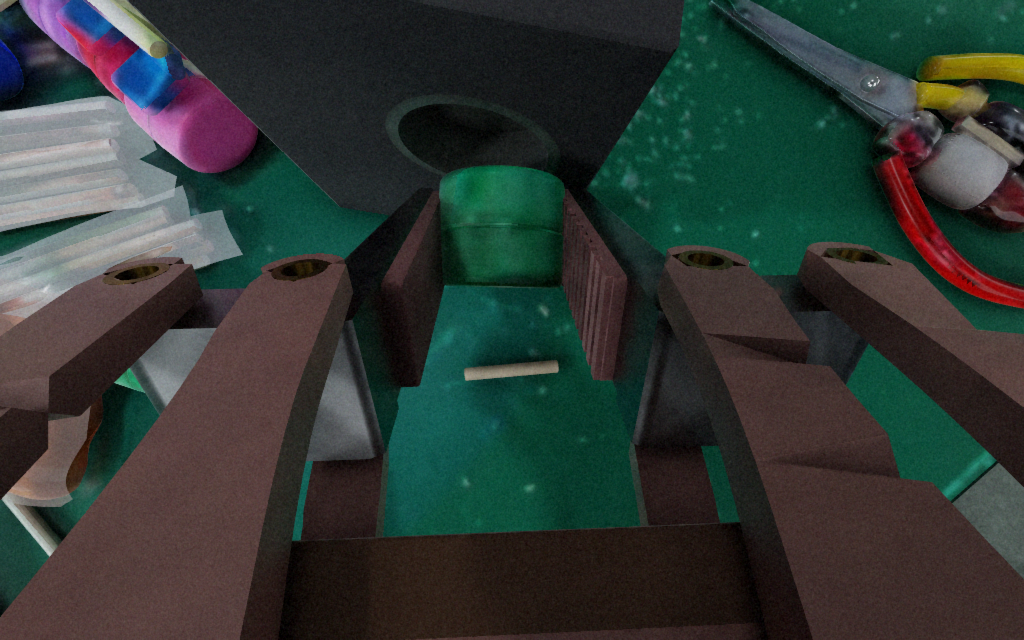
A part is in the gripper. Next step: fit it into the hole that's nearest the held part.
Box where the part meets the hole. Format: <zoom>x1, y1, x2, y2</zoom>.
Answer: <zoom>340, 0, 660, 320</zoom>
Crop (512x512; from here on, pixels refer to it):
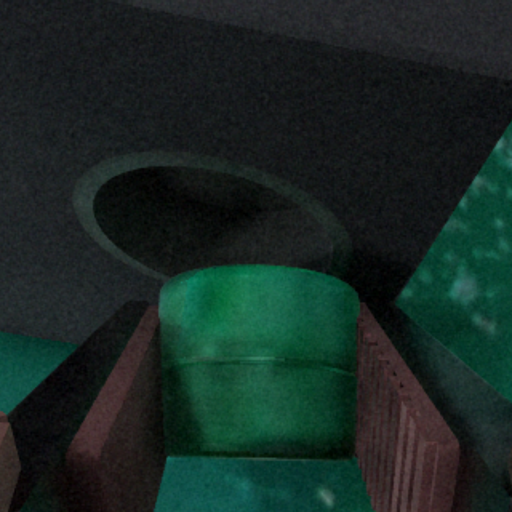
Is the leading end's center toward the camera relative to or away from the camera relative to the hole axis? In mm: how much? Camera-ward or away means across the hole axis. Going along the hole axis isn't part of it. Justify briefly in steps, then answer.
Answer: Leading end at (260, 292), hole at (215, 240)
Gap along the axis ≈ 6.3 mm
Pushed straight in, it lands at (265, 255)
Its miss has a component of 3.4 px away from the camera
Scale that way ≈ 3.01 px/mm
Offset = 3.4 / 3.01 = 1.1 mm
So: Away, 1.1 mm
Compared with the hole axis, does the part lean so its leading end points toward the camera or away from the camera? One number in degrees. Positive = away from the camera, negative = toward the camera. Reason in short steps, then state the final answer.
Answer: If it were straight, the part would be seen about 67° from end-on
It's seen about 75° from end-on
Its back end leans 75 - 67 = 8° away from the camera, so its leading end points toward the camera
So: -8
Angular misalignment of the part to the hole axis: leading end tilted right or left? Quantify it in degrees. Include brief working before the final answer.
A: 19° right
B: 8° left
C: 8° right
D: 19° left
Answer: Leading end at (260, 292)
20 mm back along its center line: (257, 418)
If it were straight, that would be at (240, 414)
The difference has a component of 17.9 px right
At about 6.28 px/mm, that's 17.9 / 6.28 = 2.9 mm
Its back end leans asin(2.9 / 20) = 8° that way, so its leading end points left
So: B
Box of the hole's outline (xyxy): [93, 166, 333, 293]
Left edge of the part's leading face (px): (160, 287)
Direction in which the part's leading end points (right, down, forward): [0.02, -1.00, -0.07]
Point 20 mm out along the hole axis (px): (194, 364)
